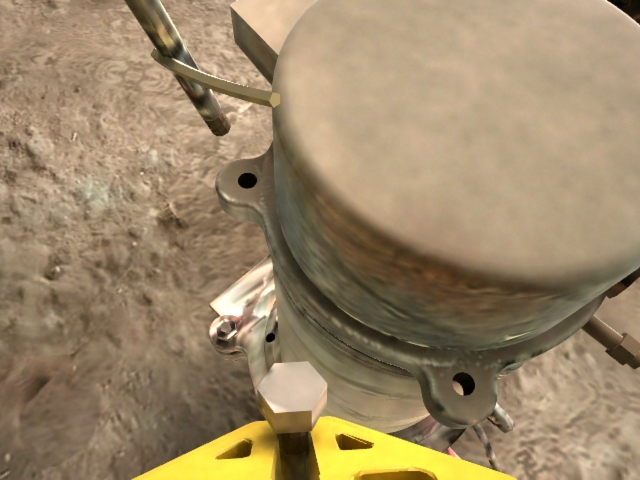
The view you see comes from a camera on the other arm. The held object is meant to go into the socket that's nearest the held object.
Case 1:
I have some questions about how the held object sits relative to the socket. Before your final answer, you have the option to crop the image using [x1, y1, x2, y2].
[160, 60, 370, 270]
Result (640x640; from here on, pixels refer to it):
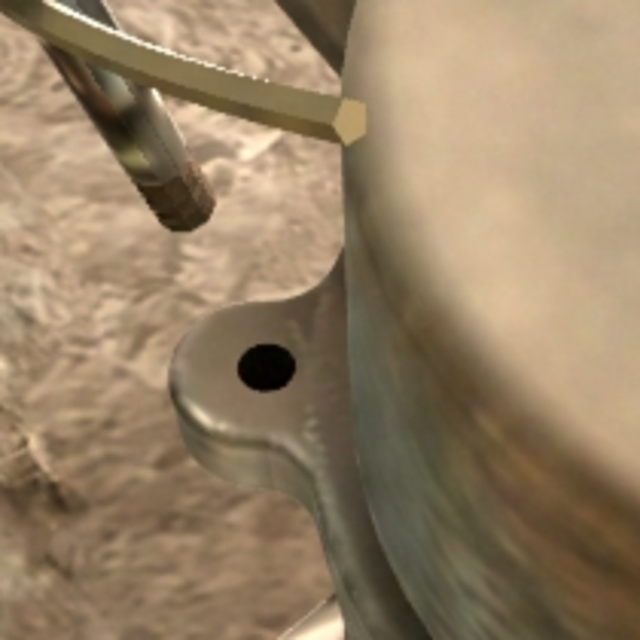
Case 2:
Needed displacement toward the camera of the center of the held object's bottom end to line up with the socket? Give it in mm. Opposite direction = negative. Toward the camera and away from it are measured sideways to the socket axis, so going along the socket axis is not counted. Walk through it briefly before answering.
Lower end at x=187, y=208, socket at x=266, y=367
Gap along the axis ≈ 27.0 mm
Pushed straight in, it lands at x=224, y=386
Its miss has a component of 11.6 px toward the camera
Scale that way ≈ 8.3 px/mm
Offset = 11.6 / 8.3 = 1.4 mm
Answer: -1.4
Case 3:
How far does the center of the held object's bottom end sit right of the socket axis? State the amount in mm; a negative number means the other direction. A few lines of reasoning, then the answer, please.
Lower end at x=187, y=208, socket at x=266, y=367
Gap along the axis ≈ 27.0 mm
Pushed straight in, it lands at x=224, y=386
Its miss has a component of 45.2 px left
Scale that way ≈ 10.04 px/mm
Offset = 45.2 / 10.04 = 4.5 mm
Answer: -4.5
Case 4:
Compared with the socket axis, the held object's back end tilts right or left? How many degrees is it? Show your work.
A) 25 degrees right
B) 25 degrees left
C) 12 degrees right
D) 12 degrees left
Lower end at x=187, y=208
20 mm back along its center line: x=96, y=60
If it were straight, that would be at x=151, y=27
The difference has a component of 59.4 px left
At about 14.03 px/mm, that's 59.4 / 14.03 = 4.2 mm
Its back end leans asin(4.2 / 20) = 12° that way, so its lower end points right
Answer: D
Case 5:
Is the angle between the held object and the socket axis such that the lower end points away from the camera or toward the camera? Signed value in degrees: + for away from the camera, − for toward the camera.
6
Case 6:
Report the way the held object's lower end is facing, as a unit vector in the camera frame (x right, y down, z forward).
[0.15, 0.33, 0.93]
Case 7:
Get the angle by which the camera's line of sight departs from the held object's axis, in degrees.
37 degrees
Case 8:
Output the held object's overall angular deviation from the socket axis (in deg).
13 degrees
